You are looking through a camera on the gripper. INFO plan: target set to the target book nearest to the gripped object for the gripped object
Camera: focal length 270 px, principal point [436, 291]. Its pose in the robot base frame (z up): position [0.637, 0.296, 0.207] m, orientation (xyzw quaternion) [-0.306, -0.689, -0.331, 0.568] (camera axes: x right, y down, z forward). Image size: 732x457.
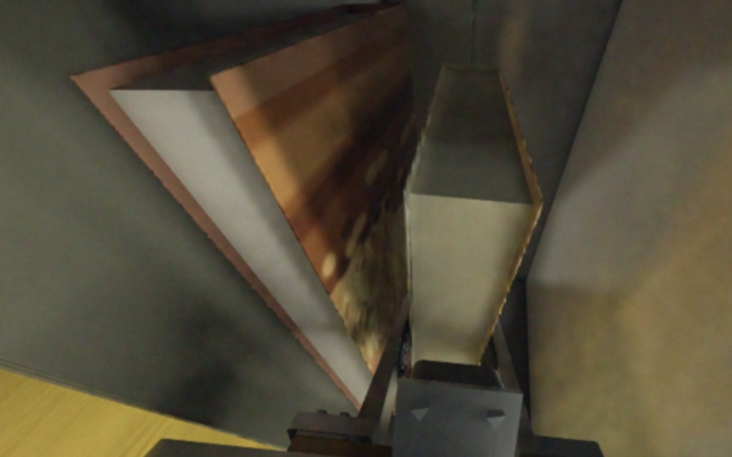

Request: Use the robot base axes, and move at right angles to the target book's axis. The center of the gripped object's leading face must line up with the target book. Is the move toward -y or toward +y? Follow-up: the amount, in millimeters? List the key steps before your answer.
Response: Move toward the bottom of the picture ≈ -7.6 mm, along [0.75, 0.66, 0.00]
Move further from the camera ≈ -11.1 mm, along [-0.66, 0.75, 0.00]
y: -7.6 × 0.66 + -11.1 × 0.75 = -13.3 mm
Final answer: -y, 13.3 mm
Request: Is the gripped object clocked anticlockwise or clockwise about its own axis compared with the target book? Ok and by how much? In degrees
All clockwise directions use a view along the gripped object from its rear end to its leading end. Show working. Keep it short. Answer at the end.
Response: Across its leading end, its midline runs from [411, 367] to [434, 212]
Matched to the target book, that would run from [411, 368] to [435, 211]
So it's rolled about 1° clockwise
Final answer: clockwise, 1°
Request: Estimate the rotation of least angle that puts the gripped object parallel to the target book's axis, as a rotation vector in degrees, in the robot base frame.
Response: [5, 5, 0]
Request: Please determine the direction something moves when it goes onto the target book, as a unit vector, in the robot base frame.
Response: [0.00, 0.00, -1.00]
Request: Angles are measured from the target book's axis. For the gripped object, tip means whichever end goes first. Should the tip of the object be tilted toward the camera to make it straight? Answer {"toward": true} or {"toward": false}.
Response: {"toward": false}
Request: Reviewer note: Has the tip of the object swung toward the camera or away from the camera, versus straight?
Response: The tip has swung 7° toward the camera.
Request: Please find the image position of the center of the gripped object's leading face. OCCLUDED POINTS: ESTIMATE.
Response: [426, 270]
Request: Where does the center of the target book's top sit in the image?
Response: [400, 258]
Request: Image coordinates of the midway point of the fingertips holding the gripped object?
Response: [448, 314]
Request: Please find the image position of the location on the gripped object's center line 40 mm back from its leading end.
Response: [474, 275]
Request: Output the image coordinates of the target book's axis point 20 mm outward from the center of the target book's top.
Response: [425, 261]
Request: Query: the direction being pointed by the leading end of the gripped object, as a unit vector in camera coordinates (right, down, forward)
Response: [-1.00, -0.10, 0.01]
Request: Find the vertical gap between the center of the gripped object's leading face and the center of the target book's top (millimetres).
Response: 19.1 mm
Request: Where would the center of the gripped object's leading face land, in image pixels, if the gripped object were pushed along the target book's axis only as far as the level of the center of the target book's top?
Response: [403, 268]
